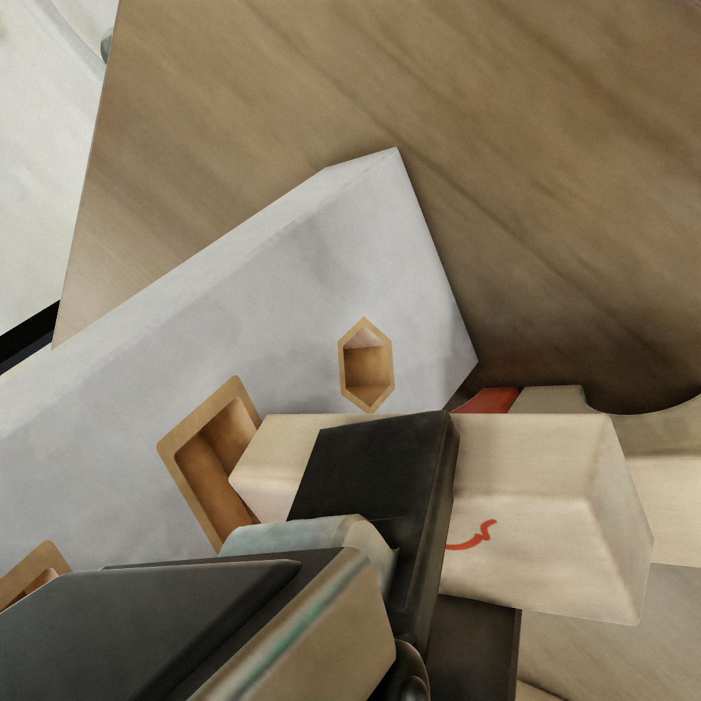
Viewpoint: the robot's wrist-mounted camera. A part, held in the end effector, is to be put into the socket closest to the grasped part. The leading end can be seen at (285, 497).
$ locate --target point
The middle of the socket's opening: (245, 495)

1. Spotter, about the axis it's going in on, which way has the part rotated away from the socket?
Counterclockwise
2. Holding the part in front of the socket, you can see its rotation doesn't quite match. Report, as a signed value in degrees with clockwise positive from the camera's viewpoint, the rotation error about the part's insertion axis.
-12.3 degrees
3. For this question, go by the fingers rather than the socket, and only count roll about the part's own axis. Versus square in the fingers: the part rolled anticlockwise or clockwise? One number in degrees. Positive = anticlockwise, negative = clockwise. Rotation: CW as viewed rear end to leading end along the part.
3.2
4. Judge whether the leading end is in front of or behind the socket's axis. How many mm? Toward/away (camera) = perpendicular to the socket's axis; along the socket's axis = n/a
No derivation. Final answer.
behind, 6 mm
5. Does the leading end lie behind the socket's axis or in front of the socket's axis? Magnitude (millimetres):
behind, 6 mm
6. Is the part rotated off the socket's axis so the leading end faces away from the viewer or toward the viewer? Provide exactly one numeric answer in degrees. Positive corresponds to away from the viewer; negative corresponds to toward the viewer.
-4.8
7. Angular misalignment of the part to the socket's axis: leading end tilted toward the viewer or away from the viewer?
toward
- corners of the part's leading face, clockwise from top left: (266, 412), (336, 511), (303, 578), (224, 479)
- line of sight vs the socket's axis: 42.8°
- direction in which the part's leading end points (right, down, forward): [-0.82, 0.05, 0.57]
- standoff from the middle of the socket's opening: 3 mm
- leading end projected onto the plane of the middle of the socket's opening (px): (271, 496)
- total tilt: 4.8°
